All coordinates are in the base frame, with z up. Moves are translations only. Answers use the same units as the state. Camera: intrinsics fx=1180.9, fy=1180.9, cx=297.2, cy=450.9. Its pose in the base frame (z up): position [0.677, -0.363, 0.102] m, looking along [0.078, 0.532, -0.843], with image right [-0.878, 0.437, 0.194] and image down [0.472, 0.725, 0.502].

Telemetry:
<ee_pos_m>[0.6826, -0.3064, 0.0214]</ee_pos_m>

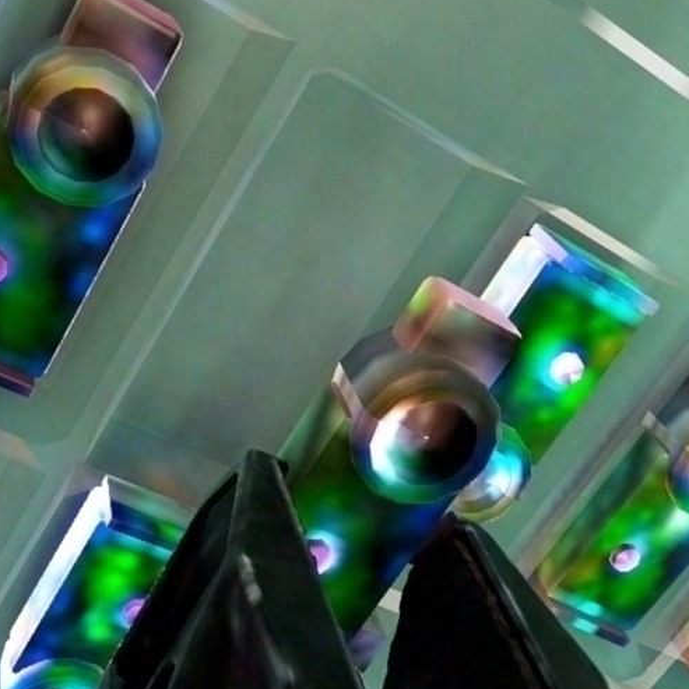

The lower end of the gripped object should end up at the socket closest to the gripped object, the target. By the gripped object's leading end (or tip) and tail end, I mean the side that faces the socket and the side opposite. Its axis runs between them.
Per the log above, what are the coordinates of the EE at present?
[0.6826, -0.3064, 0.0214]
